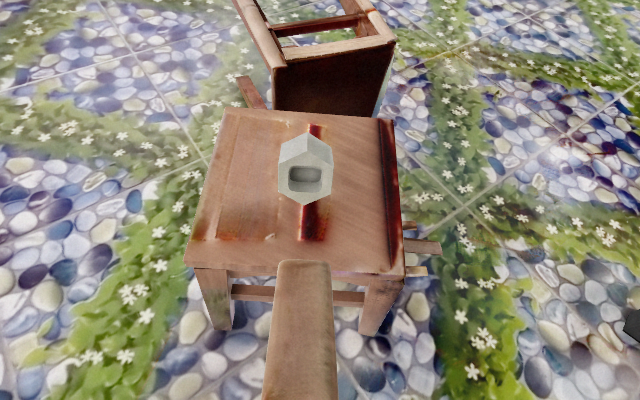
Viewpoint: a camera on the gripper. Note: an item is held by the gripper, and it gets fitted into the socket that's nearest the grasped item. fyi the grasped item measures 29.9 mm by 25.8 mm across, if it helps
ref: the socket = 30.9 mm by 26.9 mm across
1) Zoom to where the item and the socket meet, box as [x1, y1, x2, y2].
[80, 10, 470, 400]
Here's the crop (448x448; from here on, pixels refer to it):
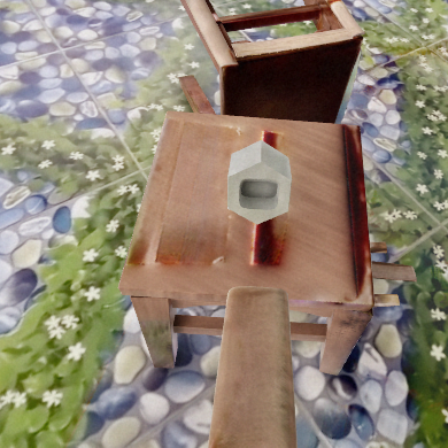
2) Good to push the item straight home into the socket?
No. Shift the item 5.6 mm to the far side. Then push it straight in.
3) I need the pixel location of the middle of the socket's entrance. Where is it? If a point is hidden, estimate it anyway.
(259,194)
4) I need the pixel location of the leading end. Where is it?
(257,302)
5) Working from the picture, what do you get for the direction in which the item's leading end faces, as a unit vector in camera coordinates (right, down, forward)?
[-0.02, -0.52, 0.85]
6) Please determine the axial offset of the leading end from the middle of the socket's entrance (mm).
124.4 mm
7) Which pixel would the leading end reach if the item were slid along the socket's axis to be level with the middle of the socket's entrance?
(259,188)
